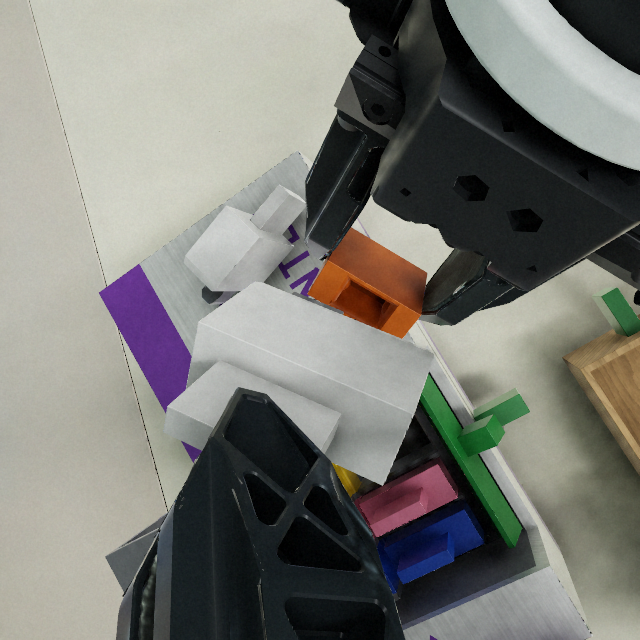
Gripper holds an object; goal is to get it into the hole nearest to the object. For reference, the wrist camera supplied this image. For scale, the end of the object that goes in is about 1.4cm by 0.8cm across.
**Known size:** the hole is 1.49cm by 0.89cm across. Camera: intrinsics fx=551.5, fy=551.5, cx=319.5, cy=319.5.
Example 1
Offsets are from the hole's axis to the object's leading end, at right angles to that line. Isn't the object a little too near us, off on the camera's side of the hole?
Yes

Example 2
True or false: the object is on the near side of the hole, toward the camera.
True

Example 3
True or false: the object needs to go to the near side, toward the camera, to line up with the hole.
False

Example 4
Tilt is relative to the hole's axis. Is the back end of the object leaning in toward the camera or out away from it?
toward

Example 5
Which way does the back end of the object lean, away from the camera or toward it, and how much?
Toward the camera, 8 degrees.

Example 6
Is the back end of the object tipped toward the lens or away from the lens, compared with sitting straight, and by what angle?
Toward the lens, 8°

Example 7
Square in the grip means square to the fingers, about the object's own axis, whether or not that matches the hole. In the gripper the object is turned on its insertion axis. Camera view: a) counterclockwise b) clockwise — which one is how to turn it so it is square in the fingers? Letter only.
b

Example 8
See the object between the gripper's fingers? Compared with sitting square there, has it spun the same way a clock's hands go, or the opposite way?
It has spun the opposite way to a clock's hands, by 13°.

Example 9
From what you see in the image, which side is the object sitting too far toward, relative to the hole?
The left

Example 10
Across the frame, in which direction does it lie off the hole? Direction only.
left

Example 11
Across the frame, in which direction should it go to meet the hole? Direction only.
right

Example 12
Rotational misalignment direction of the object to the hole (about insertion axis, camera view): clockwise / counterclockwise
counterclockwise

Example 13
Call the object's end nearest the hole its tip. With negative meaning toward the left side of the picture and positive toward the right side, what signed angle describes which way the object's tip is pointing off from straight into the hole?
+9°

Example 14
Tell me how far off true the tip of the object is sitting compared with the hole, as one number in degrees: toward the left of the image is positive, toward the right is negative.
-9°

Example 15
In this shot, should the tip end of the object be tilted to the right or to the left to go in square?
It should be tilted to the left.
